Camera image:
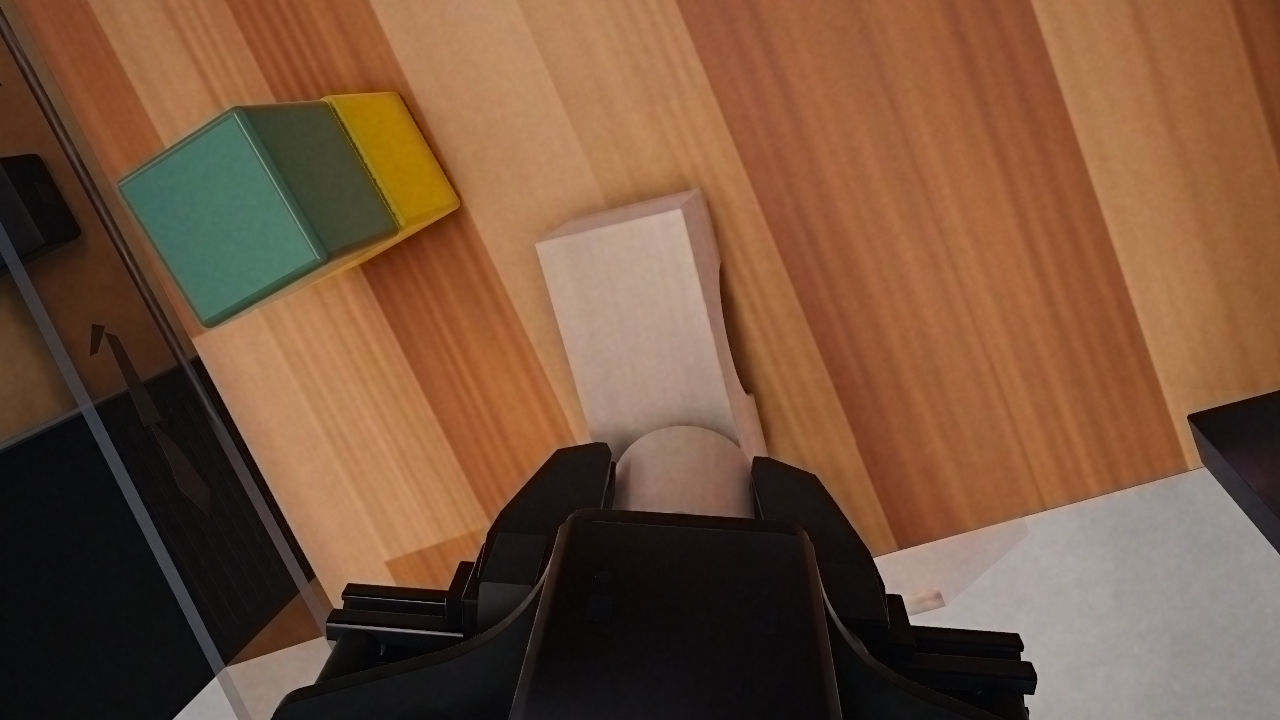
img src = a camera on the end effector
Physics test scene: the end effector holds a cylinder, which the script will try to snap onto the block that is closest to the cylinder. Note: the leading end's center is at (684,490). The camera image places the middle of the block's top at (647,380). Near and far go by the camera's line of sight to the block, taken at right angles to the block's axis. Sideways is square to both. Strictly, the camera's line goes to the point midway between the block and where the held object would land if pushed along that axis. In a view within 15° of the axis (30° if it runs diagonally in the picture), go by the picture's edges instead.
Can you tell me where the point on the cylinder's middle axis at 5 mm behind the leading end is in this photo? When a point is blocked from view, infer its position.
(683,503)
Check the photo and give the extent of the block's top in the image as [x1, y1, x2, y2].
[532, 206, 758, 534]
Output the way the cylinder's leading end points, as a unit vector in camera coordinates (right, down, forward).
[0.07, -0.40, 0.92]
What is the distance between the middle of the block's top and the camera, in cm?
19.1 cm
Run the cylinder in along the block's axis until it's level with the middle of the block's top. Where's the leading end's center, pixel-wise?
(687,482)
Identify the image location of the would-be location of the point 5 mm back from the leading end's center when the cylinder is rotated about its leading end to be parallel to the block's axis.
(680,501)
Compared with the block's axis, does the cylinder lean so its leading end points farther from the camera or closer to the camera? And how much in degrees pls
Closer, 2.7 degrees
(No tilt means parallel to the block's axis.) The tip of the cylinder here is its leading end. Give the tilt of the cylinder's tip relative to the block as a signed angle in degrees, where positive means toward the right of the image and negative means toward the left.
-9.0°
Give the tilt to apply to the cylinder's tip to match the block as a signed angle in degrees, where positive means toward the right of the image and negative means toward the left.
+9.0°
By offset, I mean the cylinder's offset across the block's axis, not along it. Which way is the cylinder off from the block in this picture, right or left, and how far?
Right, 15.2 mm
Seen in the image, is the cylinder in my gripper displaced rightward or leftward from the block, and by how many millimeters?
Rightward, 15.2 mm
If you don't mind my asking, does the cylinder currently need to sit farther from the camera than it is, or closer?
closer
